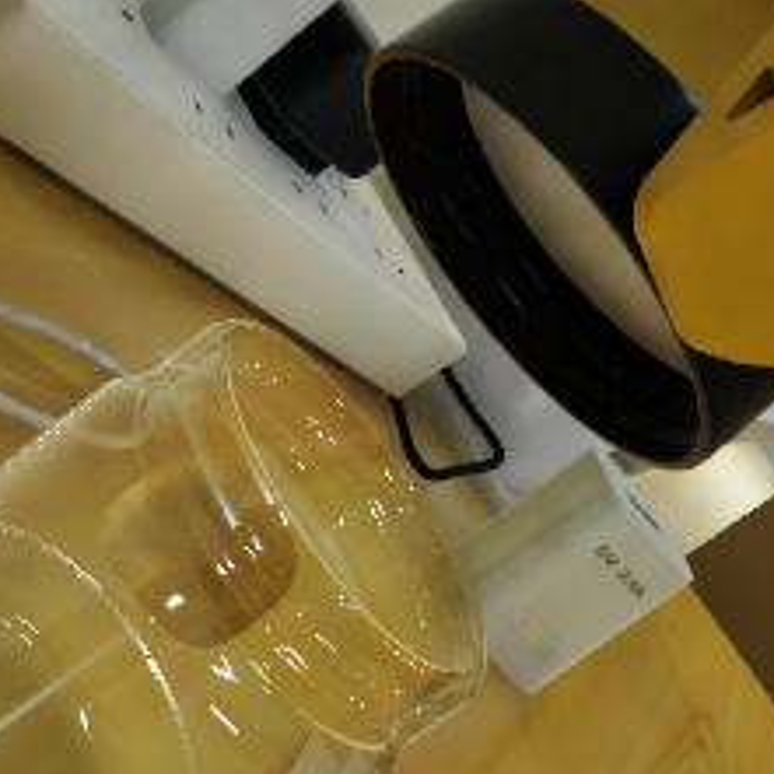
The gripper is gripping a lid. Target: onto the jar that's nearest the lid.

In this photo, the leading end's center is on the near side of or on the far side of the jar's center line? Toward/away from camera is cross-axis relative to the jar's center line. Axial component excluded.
near side

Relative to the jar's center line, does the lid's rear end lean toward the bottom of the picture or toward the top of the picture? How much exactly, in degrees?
up, 1°

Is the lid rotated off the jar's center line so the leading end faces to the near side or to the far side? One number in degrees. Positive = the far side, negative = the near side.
-24

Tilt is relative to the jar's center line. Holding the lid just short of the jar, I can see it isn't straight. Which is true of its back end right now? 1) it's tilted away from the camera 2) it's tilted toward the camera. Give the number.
1
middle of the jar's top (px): (356, 492)
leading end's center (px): (516, 267)
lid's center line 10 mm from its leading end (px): (593, 208)
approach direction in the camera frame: [-0.77, 0.61, 0.17]
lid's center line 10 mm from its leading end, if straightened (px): (599, 205)
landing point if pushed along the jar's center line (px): (297, 431)
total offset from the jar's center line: 9 mm
